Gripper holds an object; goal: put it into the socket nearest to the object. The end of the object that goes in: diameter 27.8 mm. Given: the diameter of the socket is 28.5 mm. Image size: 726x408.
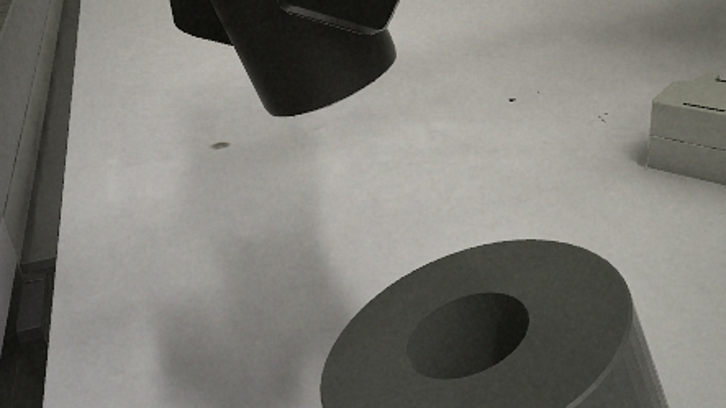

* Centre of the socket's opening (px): (466, 333)
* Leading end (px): (332, 84)
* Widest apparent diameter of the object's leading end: 142 px
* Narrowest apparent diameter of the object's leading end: 40 px
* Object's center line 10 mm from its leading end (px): (311, 37)
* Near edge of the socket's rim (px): (483, 370)
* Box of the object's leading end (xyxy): [268, 50, 398, 120]
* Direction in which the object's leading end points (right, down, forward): [0.40, 0.82, 0.41]
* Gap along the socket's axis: 63.4 mm
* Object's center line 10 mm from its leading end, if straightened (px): (311, 37)
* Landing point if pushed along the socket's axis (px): (447, 332)
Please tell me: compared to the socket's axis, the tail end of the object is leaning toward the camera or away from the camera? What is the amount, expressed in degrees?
0°
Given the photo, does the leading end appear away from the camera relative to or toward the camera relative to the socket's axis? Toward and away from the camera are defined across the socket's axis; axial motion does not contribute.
Away
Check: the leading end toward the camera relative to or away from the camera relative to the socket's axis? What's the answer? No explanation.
Away
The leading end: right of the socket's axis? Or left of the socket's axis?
Left
